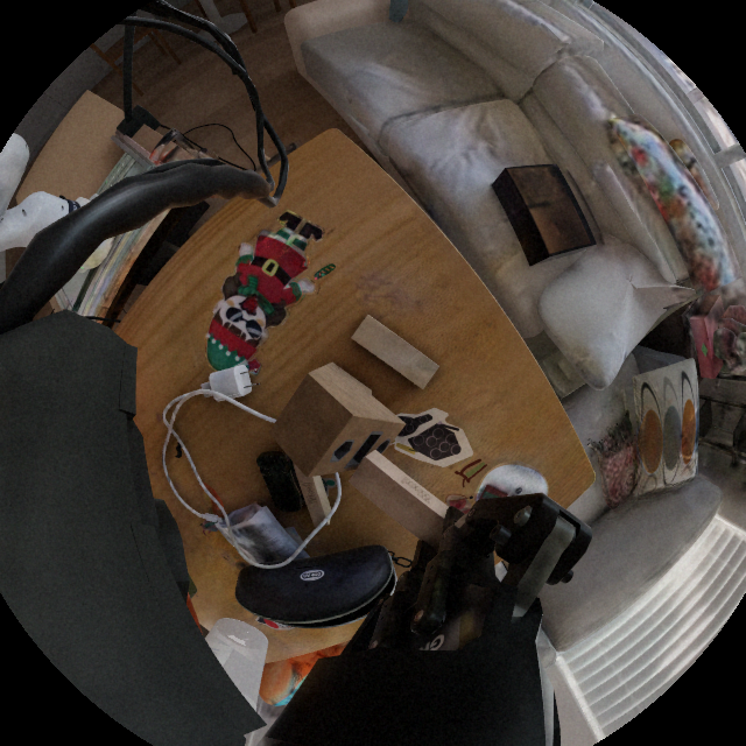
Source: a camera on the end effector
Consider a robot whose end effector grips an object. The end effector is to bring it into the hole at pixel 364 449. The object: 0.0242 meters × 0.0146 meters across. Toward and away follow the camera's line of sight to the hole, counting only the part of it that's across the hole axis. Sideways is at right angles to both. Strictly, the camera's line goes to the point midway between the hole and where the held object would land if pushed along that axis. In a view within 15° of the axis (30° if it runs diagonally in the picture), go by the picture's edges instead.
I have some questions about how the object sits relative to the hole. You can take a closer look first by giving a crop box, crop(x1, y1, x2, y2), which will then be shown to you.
crop(280, 430, 460, 610)
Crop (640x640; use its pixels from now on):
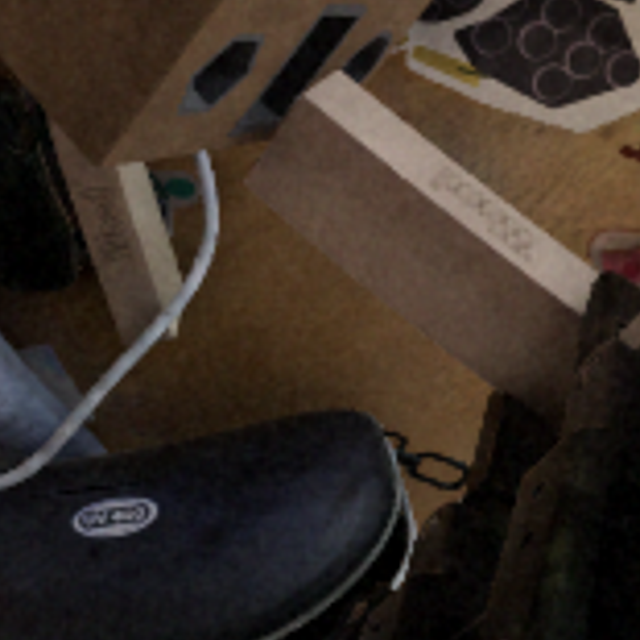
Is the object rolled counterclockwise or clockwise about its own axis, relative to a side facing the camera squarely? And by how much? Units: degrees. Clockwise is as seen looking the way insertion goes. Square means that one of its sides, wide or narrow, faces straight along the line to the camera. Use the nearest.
35° counterclockwise
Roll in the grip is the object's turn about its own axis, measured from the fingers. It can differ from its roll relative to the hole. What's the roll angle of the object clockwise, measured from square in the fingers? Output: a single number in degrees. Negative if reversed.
-12
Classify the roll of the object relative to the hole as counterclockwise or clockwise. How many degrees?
15° counterclockwise
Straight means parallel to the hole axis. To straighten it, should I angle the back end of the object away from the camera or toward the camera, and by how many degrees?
Toward the camera, 7 degrees
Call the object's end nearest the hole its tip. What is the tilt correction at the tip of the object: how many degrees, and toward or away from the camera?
7° away from the camera
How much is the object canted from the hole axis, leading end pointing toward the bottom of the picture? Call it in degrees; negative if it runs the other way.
+3
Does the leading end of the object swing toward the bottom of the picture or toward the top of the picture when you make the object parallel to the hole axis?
up
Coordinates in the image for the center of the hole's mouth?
(300, 70)
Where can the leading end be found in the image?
(290, 126)
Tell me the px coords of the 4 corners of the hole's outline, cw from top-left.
(323, 15), (358, 16), (279, 120), (238, 125)
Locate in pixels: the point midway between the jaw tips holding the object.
(590, 362)
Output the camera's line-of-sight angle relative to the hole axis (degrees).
72
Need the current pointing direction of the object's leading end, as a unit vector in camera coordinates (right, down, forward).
[-0.76, -0.56, 0.33]
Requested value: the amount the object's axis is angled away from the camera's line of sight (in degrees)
80
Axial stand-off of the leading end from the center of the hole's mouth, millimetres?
4 mm
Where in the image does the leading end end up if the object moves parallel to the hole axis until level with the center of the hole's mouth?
(274, 111)
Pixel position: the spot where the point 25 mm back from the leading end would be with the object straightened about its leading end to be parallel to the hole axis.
(387, 217)
